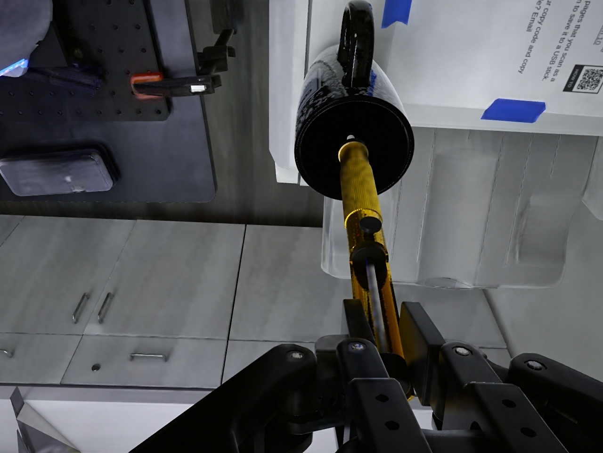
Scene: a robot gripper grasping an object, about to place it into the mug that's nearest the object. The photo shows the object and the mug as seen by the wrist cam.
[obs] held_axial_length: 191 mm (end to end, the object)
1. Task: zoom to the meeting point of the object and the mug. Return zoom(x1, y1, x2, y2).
zoom(210, 0, 460, 250)
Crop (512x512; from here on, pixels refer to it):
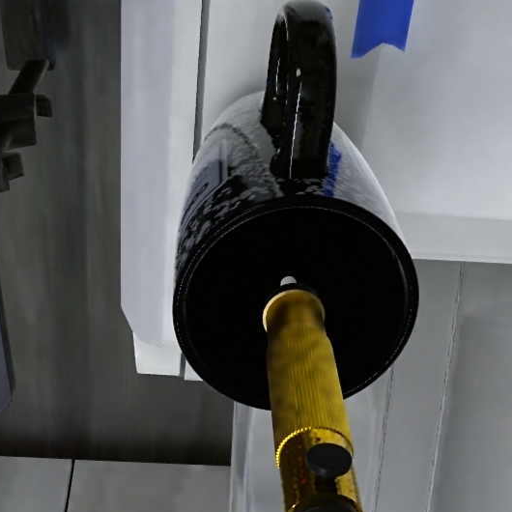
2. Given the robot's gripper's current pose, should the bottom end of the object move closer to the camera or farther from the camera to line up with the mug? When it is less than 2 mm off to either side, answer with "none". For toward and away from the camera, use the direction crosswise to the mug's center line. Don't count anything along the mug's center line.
Farther
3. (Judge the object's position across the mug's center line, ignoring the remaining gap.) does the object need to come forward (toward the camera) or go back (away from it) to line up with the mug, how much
back, 14.3 mm
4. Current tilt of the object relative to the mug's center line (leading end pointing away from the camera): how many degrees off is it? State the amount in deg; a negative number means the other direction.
1
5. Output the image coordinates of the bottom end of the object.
(288, 283)
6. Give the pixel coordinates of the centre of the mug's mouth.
(294, 315)
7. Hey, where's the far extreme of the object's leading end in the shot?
(289, 290)
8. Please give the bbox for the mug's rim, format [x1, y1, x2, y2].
[182, 208, 409, 406]
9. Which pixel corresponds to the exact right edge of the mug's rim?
(409, 294)
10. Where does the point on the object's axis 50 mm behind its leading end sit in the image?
(300, 361)
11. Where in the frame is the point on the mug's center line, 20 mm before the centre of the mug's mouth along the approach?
(299, 345)
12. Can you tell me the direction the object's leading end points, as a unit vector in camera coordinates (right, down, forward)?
[0.02, -0.63, 0.78]
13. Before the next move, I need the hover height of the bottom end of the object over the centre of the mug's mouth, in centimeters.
0.20 cm
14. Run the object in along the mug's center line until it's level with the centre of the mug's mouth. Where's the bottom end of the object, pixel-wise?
(288, 280)
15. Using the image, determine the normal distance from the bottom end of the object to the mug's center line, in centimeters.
1.43 cm
